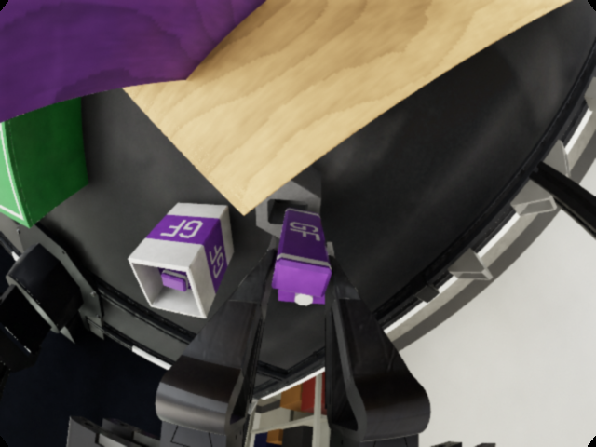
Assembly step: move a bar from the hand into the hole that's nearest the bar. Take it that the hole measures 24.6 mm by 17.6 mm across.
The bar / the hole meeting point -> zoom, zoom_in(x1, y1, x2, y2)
zoom_in(200, 140, 380, 320)
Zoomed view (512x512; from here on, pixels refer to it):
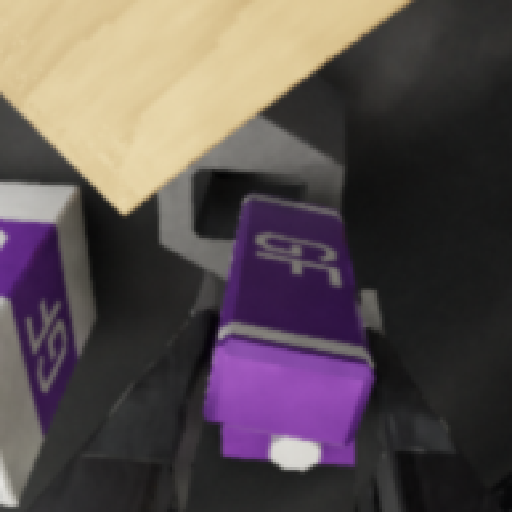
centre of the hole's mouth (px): [248, 207]
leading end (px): [287, 227]
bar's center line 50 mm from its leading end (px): [287, 347]
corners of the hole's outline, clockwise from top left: [191, 167], [307, 175], [302, 245], [192, 237]
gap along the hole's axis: 8.2 mm

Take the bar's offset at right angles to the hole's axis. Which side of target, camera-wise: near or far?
Near.

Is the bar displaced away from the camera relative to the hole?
No

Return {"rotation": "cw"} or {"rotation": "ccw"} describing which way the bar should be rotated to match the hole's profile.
{"rotation": "ccw"}

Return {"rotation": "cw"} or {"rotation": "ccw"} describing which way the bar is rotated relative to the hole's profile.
{"rotation": "cw"}

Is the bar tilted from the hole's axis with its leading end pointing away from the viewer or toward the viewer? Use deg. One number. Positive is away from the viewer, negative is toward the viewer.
12

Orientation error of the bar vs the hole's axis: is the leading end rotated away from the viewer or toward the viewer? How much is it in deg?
away, 12°

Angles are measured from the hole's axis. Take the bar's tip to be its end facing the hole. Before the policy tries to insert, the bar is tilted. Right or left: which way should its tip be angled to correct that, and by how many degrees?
Right, 2 degrees

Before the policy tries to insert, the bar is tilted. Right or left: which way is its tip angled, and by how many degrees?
Left, 2 degrees

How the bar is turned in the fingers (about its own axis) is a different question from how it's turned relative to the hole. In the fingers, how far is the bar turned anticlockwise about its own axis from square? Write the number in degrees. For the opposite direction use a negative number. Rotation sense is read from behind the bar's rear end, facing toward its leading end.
-7

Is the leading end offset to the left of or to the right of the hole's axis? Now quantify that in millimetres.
right, 8.9 mm

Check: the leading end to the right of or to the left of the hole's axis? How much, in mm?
right, 8.9 mm
